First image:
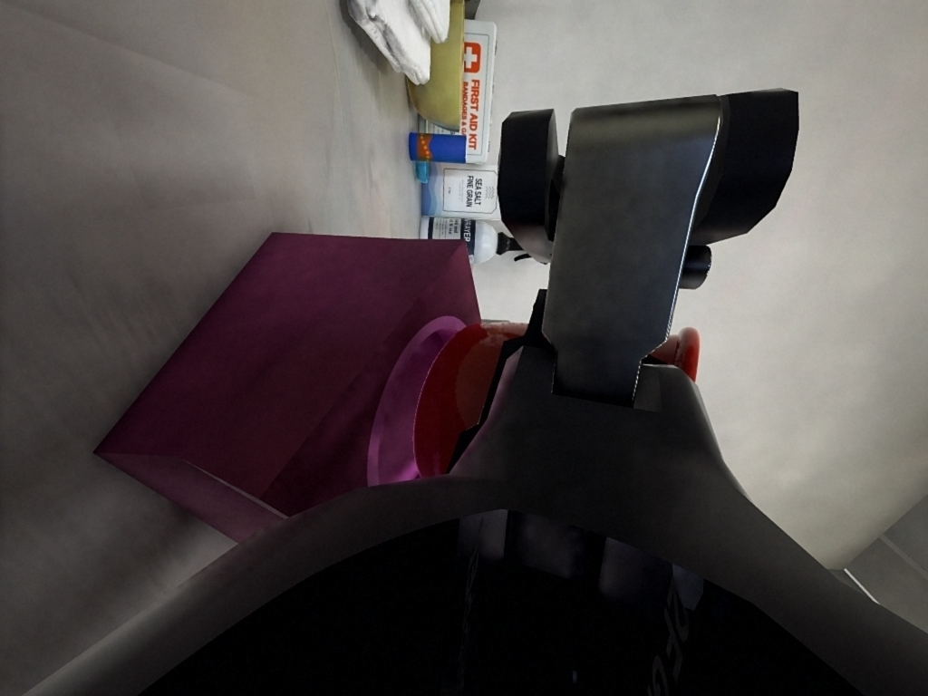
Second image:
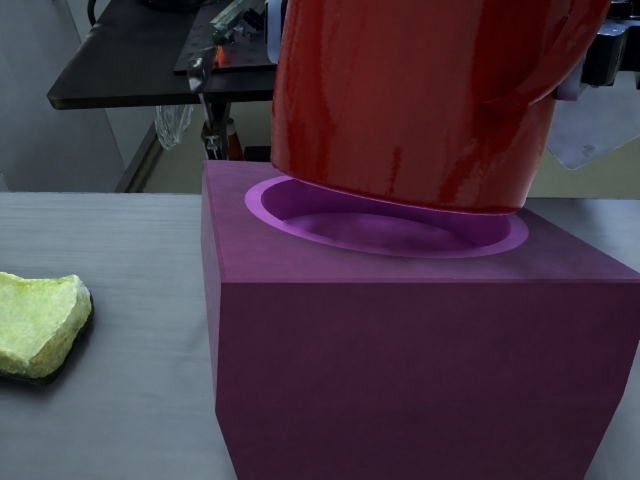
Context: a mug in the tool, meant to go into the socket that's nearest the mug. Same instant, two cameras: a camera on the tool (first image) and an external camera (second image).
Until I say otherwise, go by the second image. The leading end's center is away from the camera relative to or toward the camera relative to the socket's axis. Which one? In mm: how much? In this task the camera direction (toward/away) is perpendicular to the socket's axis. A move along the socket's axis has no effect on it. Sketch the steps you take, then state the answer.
The second image: leading end at (391, 188), socket at (383, 206)
The first image: leading end at (465, 405), socket at (438, 417)
Let g be the gap along the axis, d the offset away from the second image's camera, and s the offset to the right in the second image
s ≈ 1.7 mm
In the second image it looks 5.8 mm out along the axis: 0.96 g + 0.27 d = 5.8
In the first image it looks -8.7 mm across the axis (down is positive): 0.68 d - 0.74 s = -8.7
Solving: g = 9.1 mm, d = -10.9 mm
=> toward, 10.9 mm

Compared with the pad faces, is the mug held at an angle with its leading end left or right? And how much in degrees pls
left, 1°

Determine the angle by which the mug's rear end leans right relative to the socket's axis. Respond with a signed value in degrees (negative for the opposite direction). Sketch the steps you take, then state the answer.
Leading end at (391, 188)
50 mm back along its center line: (423, 21)
If it were straight, that would be at (414, 17)
The difference has a component of 10.0 px right
At about 3.49 px/mm, that's 10.0 / 3.49 = 2.9 mm
Its rear end leans asin(2.9 / 50) = 3° that way, so its leading end points left
=> 3

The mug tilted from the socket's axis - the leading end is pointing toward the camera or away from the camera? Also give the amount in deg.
toward, 7°
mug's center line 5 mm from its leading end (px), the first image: (474, 408)
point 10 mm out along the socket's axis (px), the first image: (457, 423)
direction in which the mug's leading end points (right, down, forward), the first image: [-0.84, -0.14, 0.52]
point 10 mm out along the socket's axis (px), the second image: (387, 176)
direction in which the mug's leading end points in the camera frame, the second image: [-0.17, 0.96, 0.22]
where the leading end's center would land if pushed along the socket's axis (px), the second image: (387, 216)
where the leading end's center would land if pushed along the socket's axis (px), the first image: (448, 401)
